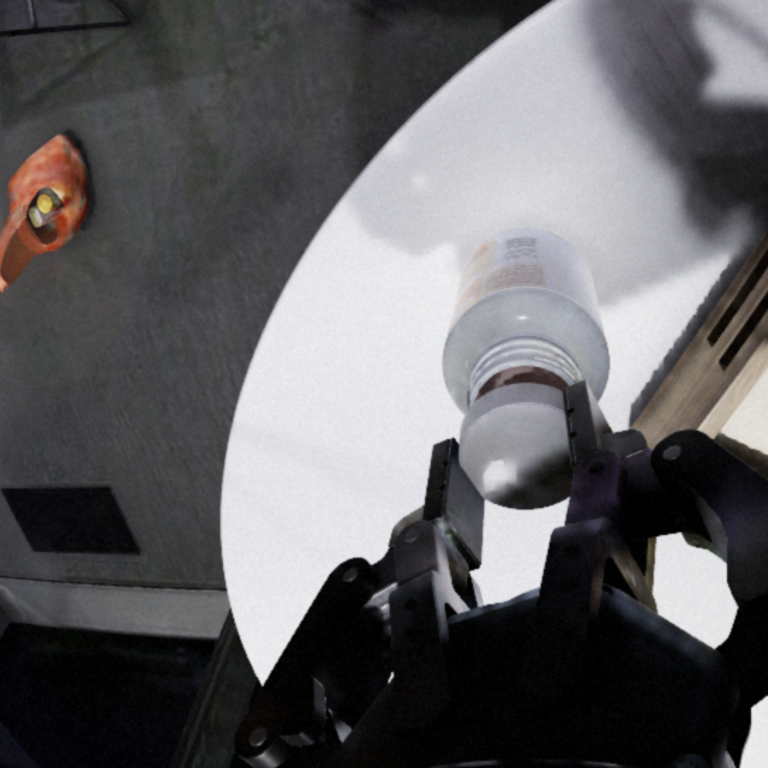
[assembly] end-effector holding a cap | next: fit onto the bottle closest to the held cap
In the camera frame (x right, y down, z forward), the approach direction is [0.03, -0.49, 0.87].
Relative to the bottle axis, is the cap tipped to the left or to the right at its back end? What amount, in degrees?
Right, 1°
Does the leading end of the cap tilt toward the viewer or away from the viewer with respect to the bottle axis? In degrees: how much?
Toward, 1°
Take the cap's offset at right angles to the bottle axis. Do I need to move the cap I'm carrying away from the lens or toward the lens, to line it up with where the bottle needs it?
I need to move it toward the lens.
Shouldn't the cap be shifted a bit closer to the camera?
Yes
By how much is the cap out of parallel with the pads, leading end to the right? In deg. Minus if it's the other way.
0
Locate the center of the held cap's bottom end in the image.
(525, 438)
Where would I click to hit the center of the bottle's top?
(525, 411)
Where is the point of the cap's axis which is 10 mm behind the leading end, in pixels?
(526, 458)
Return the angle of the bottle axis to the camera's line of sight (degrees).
33°
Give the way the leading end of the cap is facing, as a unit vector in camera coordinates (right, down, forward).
[0.01, -0.51, 0.86]
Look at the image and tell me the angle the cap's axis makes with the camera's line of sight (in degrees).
36°
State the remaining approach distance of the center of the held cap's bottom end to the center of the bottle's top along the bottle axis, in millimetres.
3.6 mm
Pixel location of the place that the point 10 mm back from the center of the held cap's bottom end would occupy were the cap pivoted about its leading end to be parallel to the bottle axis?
(525, 457)
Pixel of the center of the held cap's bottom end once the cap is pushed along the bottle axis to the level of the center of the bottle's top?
(525, 431)
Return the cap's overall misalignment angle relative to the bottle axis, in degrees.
2°
